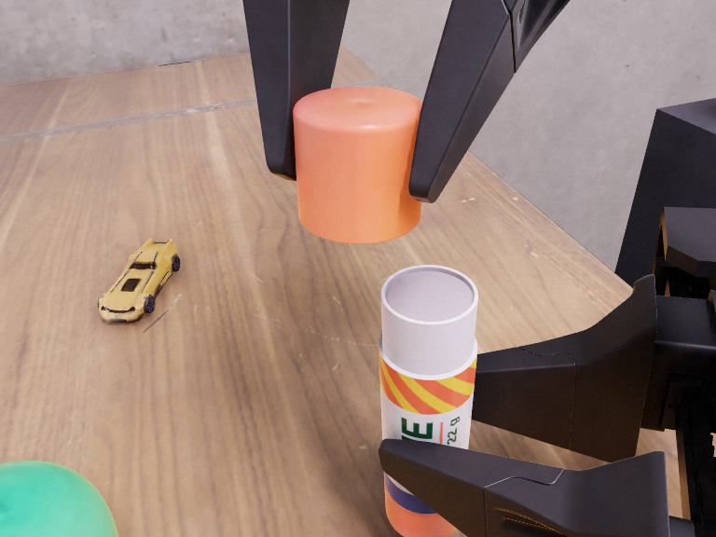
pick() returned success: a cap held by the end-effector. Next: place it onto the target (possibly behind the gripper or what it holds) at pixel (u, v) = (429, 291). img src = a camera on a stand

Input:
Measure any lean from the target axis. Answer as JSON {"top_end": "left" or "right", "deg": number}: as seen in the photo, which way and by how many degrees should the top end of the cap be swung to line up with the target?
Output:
{"top_end": "left", "deg": 3.0}

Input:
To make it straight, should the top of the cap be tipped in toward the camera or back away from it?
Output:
It should be tipped 2.0 degrees in toward the camera.

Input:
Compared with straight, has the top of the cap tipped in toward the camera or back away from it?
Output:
It has tipped 2.0 degrees back away from the camera.

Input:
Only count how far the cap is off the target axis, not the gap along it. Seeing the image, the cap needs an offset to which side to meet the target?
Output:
The right

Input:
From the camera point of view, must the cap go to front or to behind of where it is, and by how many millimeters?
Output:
To behind, 3.7 mm
